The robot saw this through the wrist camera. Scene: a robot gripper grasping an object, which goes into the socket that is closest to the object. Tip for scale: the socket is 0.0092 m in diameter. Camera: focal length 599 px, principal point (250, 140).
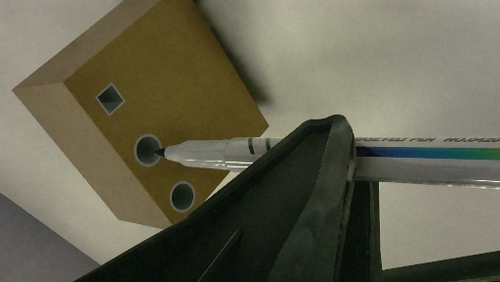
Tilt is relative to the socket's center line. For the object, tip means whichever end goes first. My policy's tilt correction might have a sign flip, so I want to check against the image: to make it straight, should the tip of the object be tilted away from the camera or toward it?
The tip should be tilted away from the camera.
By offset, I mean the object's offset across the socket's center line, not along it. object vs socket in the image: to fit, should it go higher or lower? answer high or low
high
